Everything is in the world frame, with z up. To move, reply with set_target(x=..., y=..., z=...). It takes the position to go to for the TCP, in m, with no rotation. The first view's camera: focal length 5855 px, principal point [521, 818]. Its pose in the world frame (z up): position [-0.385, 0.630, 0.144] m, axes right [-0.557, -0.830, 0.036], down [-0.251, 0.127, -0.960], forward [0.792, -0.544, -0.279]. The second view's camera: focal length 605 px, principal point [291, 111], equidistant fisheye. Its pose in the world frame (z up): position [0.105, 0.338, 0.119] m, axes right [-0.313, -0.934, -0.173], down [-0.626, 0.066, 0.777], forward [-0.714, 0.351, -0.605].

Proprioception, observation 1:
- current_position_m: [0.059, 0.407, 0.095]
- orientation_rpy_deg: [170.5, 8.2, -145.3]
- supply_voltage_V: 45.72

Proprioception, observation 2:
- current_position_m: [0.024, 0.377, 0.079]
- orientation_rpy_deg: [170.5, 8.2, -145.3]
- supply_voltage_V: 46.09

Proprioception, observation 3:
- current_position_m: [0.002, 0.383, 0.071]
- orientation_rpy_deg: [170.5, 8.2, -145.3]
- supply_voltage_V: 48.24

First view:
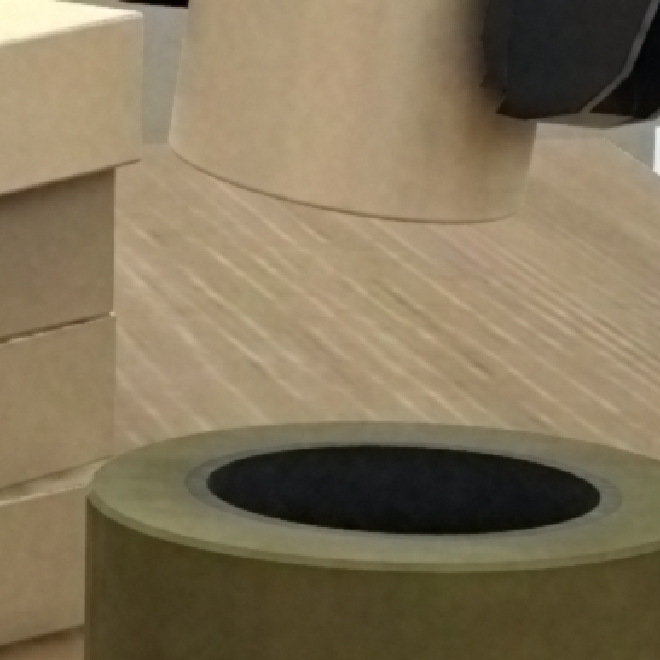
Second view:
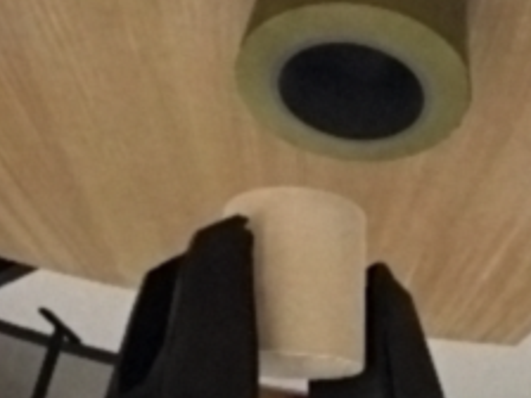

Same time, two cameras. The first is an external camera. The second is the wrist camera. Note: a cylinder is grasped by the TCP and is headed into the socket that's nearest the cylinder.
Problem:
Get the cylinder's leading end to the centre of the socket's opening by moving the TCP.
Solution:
set_target(x=0.006, y=0.374, z=0.044)

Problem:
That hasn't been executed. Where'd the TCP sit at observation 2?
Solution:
[0.024, 0.377, 0.079]
